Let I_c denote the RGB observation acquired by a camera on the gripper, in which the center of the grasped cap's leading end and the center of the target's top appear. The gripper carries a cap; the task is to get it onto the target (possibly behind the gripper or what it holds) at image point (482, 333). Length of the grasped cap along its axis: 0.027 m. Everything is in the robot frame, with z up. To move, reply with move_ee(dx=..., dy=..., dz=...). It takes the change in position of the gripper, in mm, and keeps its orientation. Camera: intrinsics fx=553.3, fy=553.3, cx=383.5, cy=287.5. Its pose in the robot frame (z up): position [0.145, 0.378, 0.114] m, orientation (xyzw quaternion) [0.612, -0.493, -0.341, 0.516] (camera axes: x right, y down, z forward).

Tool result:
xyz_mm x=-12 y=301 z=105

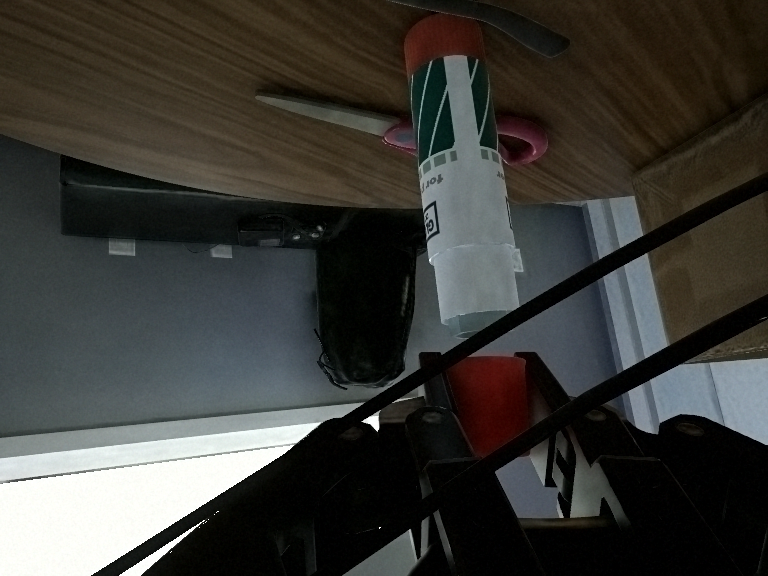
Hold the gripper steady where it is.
move_ee(dx=0, dy=0, dz=0)
